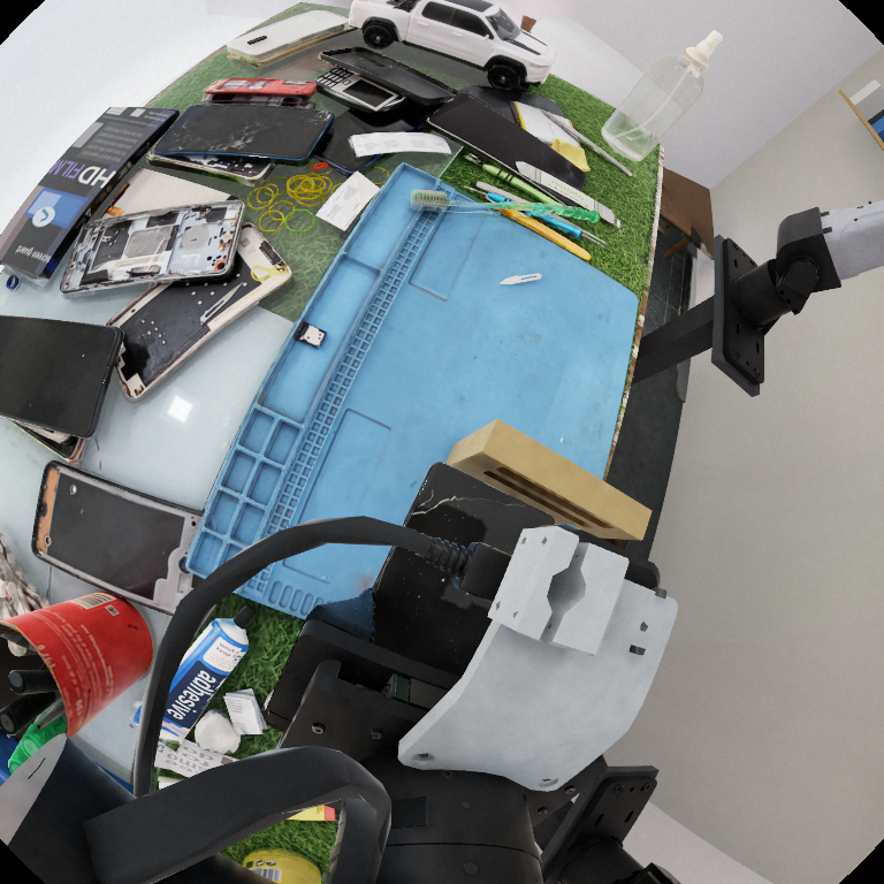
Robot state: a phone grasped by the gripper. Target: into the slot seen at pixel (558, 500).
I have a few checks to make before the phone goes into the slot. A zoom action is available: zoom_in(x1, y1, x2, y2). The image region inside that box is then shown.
zoom_in(220, 380, 660, 820)
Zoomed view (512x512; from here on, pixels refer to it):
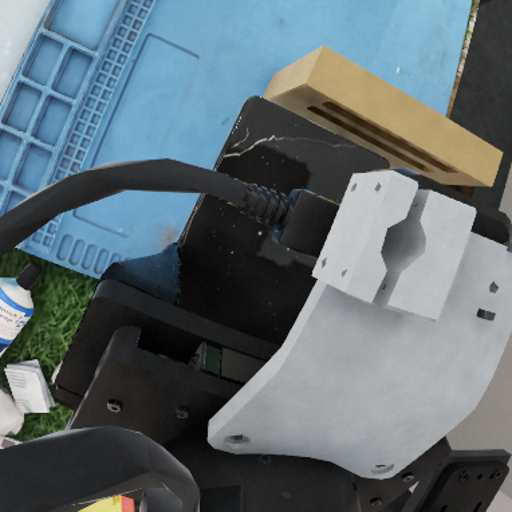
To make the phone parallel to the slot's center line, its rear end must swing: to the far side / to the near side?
Near side
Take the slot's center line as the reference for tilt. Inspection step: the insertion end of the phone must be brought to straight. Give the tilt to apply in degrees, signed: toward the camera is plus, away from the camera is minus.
-4°
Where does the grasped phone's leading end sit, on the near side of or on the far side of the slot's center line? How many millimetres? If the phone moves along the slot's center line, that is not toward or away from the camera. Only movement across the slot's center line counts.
Unclear from this view: probably between 20.0 mm to the near side and 9.0 mm to the near side. I'd look again from closer, or from another side.
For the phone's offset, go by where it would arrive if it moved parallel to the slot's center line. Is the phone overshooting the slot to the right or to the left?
left
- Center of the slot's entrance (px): [393, 140]
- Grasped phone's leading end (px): [324, 127]
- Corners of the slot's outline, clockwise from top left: [319, 103], [329, 101], [460, 173], [446, 172]
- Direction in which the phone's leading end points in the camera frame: [0.43, -0.89, 0.18]
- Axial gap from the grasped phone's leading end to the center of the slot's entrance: 10.1 mm
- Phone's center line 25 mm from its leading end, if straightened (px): [301, 178]
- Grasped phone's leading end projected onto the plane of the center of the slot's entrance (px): [332, 108]
